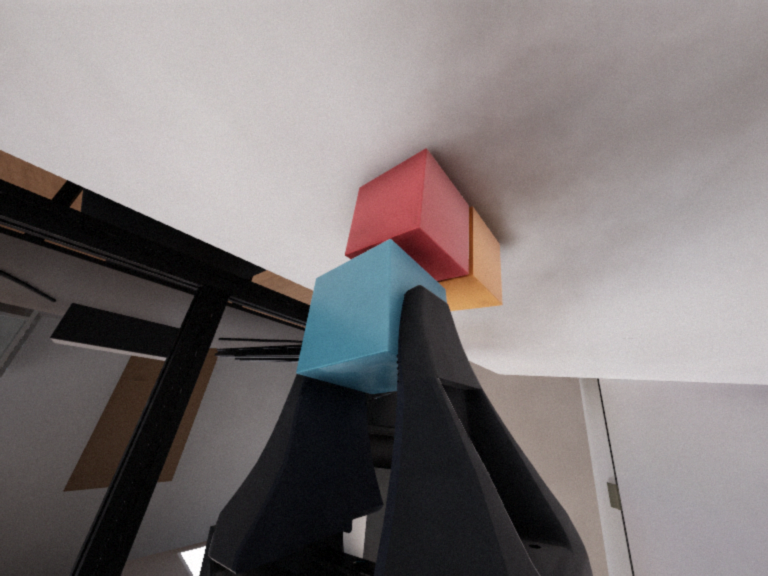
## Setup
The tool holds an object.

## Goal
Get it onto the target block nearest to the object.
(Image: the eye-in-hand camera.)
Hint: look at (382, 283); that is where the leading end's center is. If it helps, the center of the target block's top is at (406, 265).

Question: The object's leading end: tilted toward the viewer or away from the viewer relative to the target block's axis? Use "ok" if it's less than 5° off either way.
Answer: away

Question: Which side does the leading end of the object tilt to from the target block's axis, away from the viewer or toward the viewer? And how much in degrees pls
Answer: away, 9°

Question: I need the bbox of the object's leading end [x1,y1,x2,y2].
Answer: [315, 237, 446, 312]

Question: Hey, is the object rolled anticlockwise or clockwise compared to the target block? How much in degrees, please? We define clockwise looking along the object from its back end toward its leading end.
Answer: clockwise, 1°

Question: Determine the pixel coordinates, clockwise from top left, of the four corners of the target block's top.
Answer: (342, 255), (419, 226), (469, 275), (398, 289)

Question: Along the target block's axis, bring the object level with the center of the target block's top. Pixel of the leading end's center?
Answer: (385, 262)

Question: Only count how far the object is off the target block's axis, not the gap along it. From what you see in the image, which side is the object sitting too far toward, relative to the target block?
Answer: The left

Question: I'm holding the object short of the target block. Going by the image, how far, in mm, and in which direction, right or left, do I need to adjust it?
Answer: 9.6 mm, right

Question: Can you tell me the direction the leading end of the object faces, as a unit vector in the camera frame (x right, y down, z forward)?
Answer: [0.04, -0.85, 0.53]

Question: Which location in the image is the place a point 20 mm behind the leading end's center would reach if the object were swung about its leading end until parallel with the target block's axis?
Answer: (375, 328)

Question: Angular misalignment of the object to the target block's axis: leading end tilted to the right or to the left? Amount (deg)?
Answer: left, 5°

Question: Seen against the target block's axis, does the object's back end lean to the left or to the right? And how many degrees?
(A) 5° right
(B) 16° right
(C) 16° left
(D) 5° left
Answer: A

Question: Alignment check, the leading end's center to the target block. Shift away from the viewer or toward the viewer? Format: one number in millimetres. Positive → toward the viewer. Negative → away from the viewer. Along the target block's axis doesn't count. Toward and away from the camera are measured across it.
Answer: -0.1

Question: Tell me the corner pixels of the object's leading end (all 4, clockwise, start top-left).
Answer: (315, 277), (390, 237), (446, 288), (376, 312)

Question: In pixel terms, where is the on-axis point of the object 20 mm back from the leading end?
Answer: (380, 326)
